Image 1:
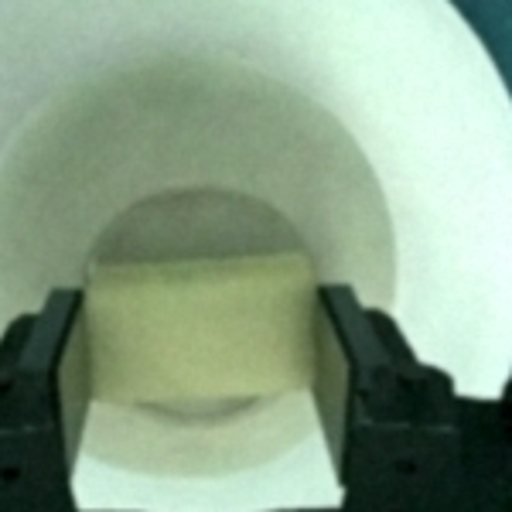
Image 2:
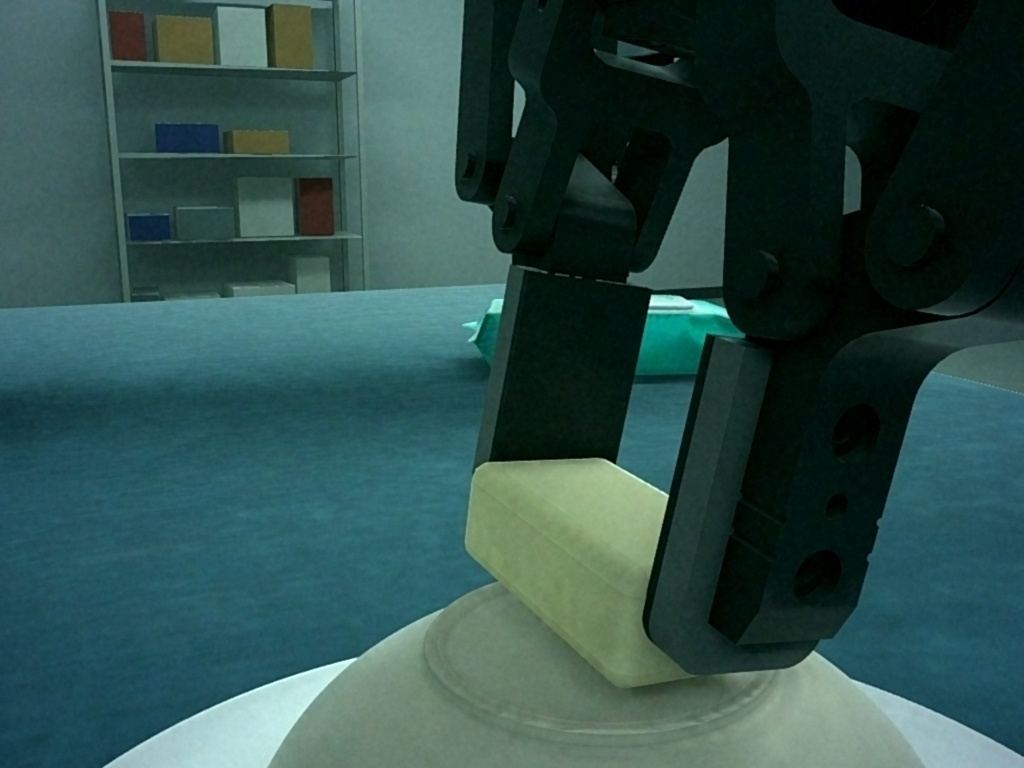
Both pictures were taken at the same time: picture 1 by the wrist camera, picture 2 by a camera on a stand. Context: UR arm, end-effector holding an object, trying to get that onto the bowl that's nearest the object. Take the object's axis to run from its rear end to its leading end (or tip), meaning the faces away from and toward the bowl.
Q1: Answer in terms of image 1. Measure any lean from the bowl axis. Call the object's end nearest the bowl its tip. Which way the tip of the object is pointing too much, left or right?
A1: It points too much to the right.
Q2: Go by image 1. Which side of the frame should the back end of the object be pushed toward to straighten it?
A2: Right
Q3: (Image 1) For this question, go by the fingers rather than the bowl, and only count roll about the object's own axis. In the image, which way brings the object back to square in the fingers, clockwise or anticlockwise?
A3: clockwise
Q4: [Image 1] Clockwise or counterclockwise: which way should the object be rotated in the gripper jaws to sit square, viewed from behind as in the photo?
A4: Clockwise
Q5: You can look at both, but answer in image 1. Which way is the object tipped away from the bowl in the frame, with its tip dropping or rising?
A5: rising
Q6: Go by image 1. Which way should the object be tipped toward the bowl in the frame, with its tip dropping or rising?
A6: dropping
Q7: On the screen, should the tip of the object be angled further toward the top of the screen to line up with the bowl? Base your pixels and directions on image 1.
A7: No
